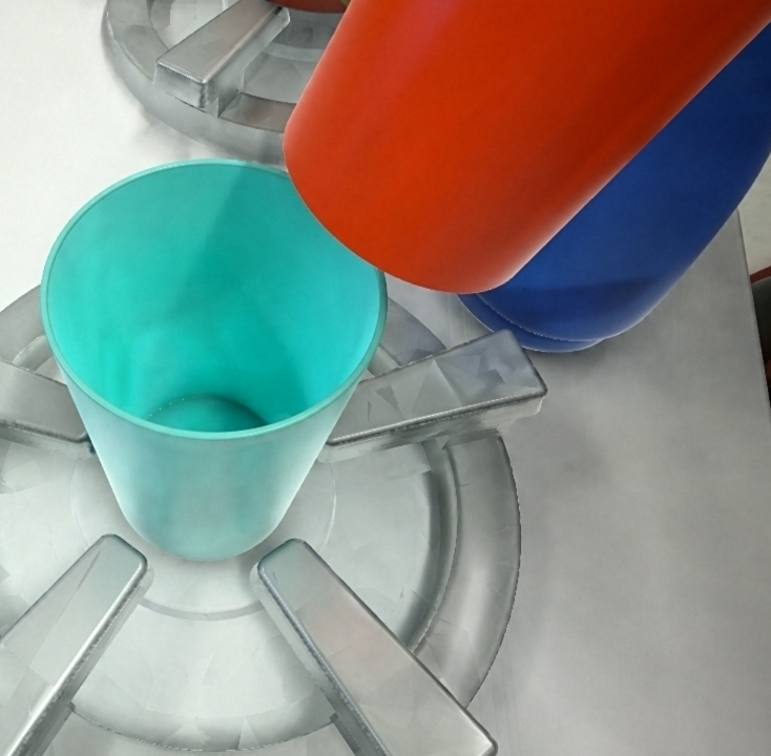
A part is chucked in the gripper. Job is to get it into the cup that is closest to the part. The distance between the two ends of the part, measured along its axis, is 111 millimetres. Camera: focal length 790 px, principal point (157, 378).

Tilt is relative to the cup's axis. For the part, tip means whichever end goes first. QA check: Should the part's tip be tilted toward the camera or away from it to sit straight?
The tip should be tilted 8° away from the camera.
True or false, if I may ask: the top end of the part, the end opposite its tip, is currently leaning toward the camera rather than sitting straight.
False
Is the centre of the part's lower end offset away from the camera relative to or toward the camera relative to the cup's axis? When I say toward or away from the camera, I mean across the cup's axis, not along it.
Away
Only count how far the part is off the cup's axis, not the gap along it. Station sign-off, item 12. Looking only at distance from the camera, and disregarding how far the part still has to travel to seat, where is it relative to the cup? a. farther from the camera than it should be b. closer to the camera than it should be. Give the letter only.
a
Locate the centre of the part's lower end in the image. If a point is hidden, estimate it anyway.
(405, 187)
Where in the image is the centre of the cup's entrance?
(211, 283)
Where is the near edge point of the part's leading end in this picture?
(403, 284)
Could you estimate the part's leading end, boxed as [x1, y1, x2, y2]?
[280, 95, 524, 295]
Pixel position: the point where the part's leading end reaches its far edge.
(407, 108)
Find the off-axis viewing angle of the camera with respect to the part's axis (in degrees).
57
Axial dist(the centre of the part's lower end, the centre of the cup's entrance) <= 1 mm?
No
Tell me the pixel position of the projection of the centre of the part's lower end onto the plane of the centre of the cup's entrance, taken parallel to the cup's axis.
(385, 246)
